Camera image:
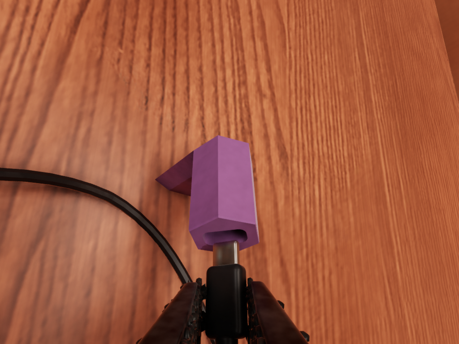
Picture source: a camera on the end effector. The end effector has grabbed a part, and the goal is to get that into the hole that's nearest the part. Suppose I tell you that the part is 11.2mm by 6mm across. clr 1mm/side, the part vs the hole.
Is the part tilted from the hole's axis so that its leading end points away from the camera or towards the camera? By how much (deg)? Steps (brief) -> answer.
If it were straight, the part would be seen about 61° from end-on
It's seen about 74° from end-on
Its tail end leans 74 - 61 = 13° away from the camera, so its leading end points towards the camera
=> Towards, 13°

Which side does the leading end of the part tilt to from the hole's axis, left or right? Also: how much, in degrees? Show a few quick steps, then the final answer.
Leading end at (225, 241)
20 mm back along its center line: (226, 314)
If it were straight, that would be at (227, 310)
The difference has a component of 0.9 px left
At about 3.78 px/mm, that's 0.9 / 3.78 = 0.2 mm
Its tail end leans asin(0.2 / 20) = 1° that way, so its leading end points right
=> Right, 1°

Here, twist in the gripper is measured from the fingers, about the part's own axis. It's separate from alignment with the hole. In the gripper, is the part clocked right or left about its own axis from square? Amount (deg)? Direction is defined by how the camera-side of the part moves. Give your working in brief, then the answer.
Across its leading end, its midline runs from (213, 243) to (238, 239)
Square in the fingers, that would run from (212, 241) to (239, 241)
So it's rolled about 25° left
=> Left, 25°

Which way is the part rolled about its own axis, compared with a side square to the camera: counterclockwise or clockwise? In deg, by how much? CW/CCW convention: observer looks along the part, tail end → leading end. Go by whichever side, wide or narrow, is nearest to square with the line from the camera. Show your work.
Across its leading end, its midline runs from (213, 243) to (238, 239)
Square to the camera, that would run from (212, 241) to (239, 241)
So it's rolled about 25° counterclockwise
=> Counterclockwise, 25°

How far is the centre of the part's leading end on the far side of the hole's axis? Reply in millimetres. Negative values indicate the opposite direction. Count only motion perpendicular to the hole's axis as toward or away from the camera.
0.0

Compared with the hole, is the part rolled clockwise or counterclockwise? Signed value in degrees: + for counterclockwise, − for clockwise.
16
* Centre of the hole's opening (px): (225, 237)
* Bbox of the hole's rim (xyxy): [202, 229, 247, 245]
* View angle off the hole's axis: 61°
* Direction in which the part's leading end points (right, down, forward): [-0.01, -0.88, 0.47]
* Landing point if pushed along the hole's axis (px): (225, 237)
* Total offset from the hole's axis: 0.2 mm
